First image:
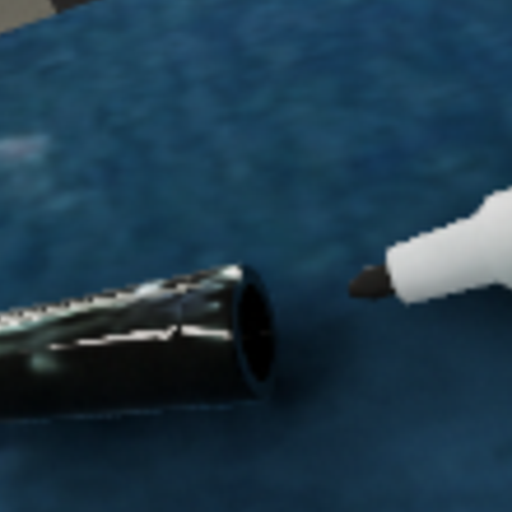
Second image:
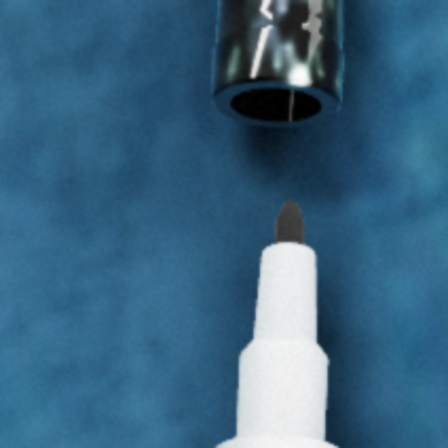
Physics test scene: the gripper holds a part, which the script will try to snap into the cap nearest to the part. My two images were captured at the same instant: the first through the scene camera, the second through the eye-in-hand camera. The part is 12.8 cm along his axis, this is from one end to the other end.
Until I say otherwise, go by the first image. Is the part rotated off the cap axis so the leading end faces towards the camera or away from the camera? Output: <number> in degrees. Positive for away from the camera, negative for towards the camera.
8
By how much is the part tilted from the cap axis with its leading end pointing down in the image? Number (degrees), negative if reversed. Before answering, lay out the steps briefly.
Leading end at [349, 290]
10 mm back along its center line: [427, 266]
If it were straight, that would be at [433, 278]
The difference has a component of 12.2 px up in the image
At about 8.63 px/mm, that's 12.2 / 8.63 = 1.4 mm
Its rear end leans asin(1.4 / 10) = 8° that way, so its leading end points down in the image
Answer: 8
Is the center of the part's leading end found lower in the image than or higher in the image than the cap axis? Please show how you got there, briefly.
Leading end at [349, 290], cap at [256, 332]
Gap along the axis ≈ 11.7 mm
Pushed straight in, it lands at [253, 305]
Its miss has a component of 27.6 px up in the image
Scale that way ≈ 8.48 px/mm
Offset = 27.6 / 8.48 = 3.3 mm
Answer: Higher
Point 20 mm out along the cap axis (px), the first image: [422, 308]
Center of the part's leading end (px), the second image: [291, 202]
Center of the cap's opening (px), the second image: [275, 105]
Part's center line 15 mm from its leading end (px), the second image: [285, 322]
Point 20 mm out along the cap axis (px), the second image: [268, 276]
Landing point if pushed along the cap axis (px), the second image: [296, 100]
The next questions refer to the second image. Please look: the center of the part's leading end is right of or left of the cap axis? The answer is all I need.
Right
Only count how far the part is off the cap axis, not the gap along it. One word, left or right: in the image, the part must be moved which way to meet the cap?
left
